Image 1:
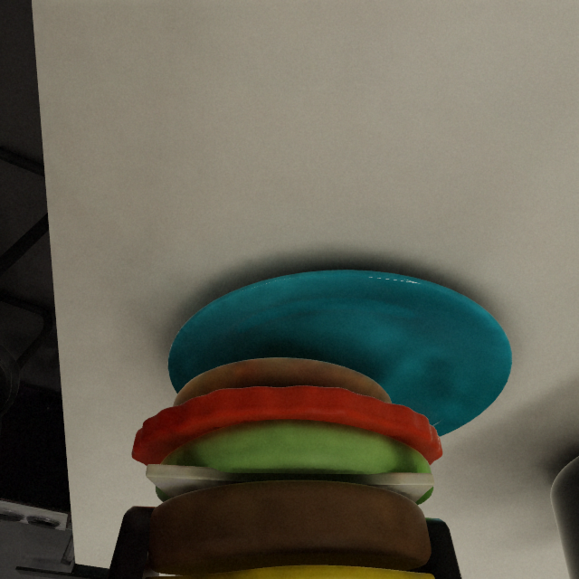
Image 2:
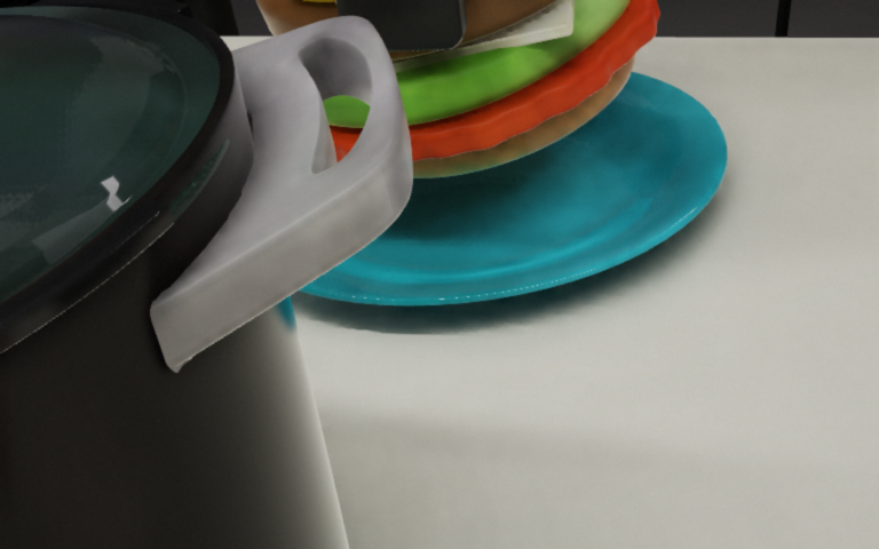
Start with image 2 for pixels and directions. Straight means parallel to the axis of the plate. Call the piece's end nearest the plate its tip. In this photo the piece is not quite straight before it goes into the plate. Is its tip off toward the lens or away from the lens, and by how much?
Away from the lens, 4°
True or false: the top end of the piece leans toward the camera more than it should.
True
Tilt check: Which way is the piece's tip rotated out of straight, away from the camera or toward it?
The tip is rotated 4° away from the camera.
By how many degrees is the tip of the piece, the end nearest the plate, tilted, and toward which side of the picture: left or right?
7° to the right
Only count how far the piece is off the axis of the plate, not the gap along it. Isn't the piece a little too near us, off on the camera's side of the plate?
No
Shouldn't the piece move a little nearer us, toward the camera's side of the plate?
Yes
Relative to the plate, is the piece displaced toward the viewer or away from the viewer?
Away from the viewer
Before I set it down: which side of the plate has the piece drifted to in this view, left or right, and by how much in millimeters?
Right, 5.1 millimeters
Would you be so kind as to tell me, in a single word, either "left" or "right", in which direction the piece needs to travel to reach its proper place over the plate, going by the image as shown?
left
